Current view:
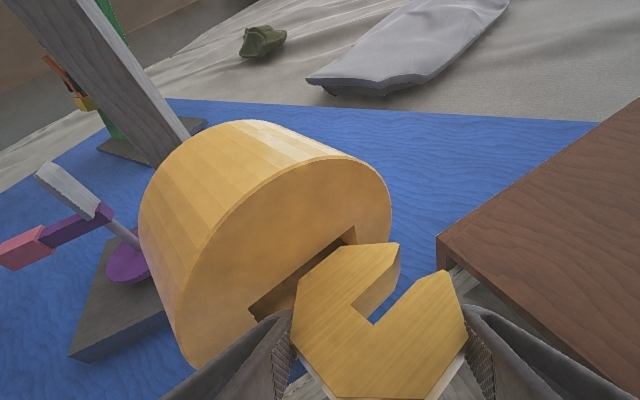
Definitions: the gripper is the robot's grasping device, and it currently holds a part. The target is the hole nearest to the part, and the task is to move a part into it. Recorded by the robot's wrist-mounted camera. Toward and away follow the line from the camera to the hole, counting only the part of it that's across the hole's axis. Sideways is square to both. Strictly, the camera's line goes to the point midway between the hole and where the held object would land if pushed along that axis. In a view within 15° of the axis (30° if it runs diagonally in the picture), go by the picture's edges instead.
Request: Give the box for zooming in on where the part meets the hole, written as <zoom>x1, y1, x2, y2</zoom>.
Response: <zoom>130, 80, 450, 400</zoom>
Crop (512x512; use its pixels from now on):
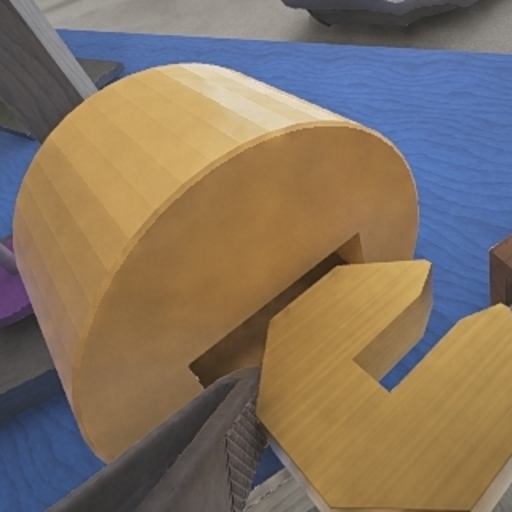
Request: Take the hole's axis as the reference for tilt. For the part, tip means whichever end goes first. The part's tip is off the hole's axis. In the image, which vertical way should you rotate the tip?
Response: Up
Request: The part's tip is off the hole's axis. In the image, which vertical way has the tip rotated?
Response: Down
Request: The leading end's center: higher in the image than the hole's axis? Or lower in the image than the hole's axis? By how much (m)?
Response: 0.0033 m higher
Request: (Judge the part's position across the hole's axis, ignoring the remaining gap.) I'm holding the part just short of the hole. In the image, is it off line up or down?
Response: up
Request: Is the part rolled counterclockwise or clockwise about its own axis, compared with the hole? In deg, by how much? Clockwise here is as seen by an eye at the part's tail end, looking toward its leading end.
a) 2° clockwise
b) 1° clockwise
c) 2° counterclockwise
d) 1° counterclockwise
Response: a
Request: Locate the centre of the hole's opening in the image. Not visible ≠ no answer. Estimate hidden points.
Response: (289, 313)
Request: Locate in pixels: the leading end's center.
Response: (310, 312)
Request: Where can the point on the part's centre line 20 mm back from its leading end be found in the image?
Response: (381, 373)
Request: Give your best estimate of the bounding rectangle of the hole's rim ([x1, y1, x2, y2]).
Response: [187, 231, 366, 403]
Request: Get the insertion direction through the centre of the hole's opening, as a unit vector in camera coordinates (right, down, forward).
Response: [-0.62, -0.40, 0.67]
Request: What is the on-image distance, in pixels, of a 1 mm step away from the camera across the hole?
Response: 2.6
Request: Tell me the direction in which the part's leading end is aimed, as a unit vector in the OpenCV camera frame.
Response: [-0.64, -0.37, 0.67]
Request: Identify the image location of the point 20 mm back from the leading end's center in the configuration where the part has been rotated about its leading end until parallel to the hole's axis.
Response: (379, 376)
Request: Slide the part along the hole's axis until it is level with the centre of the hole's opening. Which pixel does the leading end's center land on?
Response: (297, 300)
